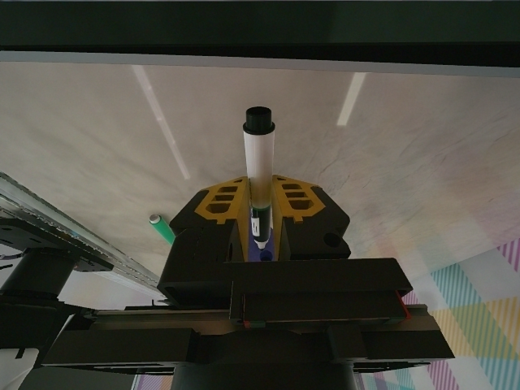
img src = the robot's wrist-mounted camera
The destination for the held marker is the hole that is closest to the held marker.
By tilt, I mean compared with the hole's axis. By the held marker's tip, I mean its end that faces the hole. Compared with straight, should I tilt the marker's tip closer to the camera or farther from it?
Farther from the camera.

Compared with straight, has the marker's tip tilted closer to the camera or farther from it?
Closer to the camera.

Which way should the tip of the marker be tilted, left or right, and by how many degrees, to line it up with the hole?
Left, 2 degrees

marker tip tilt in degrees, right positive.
2

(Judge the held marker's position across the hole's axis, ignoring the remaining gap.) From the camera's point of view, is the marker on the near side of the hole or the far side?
The far side.

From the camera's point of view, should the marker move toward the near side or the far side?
Toward the near side.

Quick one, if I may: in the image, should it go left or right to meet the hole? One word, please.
right

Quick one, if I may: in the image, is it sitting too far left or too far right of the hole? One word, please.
left

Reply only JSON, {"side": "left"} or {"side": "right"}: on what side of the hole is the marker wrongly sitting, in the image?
{"side": "left"}
